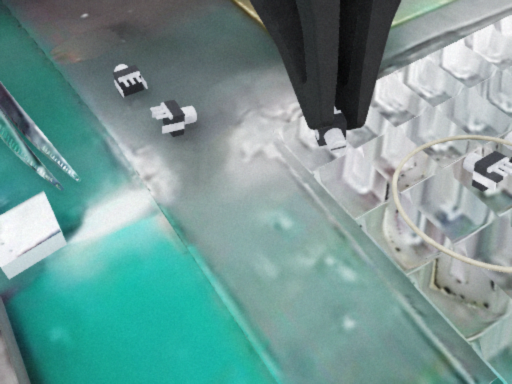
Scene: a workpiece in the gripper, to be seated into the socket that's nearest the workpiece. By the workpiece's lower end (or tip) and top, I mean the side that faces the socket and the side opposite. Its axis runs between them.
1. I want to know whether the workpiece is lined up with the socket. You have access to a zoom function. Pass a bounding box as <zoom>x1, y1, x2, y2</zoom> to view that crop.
<zoom>240, 50, 410, 220</zoom>
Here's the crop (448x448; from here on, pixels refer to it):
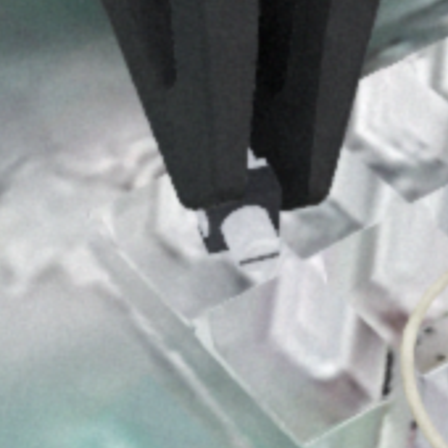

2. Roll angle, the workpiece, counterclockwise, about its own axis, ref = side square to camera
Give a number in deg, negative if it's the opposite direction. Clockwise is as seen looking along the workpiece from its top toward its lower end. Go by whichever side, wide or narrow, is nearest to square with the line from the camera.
20

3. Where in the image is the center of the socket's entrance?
(193, 238)

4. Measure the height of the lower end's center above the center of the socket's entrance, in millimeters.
2 mm

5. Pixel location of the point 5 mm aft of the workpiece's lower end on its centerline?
(239, 209)

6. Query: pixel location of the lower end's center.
(238, 233)

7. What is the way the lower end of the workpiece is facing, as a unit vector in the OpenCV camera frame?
[0.08, 0.57, 0.82]

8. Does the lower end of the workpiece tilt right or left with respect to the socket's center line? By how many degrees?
Right, 3 deg

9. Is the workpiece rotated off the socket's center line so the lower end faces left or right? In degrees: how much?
Right, 3 deg

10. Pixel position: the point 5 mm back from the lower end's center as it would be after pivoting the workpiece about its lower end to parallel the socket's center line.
(241, 206)

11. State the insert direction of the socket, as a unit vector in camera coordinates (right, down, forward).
[0.02, 0.65, 0.76]

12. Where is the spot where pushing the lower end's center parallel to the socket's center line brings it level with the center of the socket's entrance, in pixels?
(237, 242)

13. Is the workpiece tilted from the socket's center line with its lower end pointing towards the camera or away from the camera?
Away

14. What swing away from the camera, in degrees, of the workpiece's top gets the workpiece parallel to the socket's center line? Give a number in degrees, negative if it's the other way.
6
